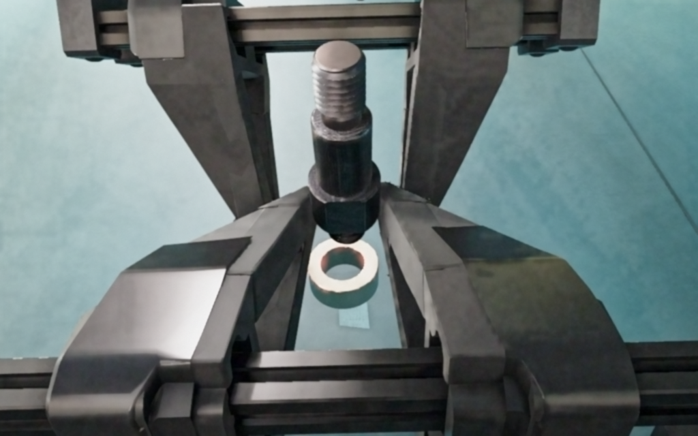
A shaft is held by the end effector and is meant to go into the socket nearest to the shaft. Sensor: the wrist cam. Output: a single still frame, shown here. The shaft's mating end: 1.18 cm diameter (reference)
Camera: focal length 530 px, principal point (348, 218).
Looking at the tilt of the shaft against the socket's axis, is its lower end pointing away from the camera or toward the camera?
Away

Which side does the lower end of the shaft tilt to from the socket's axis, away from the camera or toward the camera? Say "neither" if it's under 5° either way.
Away

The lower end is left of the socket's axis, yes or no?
No

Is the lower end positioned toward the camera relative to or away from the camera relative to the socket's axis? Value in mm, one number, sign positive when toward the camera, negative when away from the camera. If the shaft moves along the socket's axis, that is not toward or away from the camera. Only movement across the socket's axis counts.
+5

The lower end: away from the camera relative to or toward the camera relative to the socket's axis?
Toward

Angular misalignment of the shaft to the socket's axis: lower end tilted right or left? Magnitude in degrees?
0.7° left
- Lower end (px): (346, 231)
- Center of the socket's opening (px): (342, 263)
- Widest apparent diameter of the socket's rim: 44 px
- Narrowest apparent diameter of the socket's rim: 34 px
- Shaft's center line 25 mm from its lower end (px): (343, 180)
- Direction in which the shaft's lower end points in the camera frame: [0.02, 0.58, 0.81]
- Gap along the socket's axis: 22 mm
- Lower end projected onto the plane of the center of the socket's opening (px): (349, 274)
